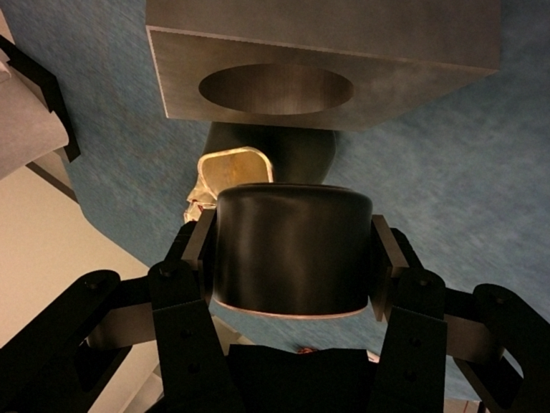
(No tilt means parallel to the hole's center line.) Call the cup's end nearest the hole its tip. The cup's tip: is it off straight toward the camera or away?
Away, by 2°.

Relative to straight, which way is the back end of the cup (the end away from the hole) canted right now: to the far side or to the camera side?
Camera side

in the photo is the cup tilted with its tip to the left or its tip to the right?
right

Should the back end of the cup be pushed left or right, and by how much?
Right, 2°

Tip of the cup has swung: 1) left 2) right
2

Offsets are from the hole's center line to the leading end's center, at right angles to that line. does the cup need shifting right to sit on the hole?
no
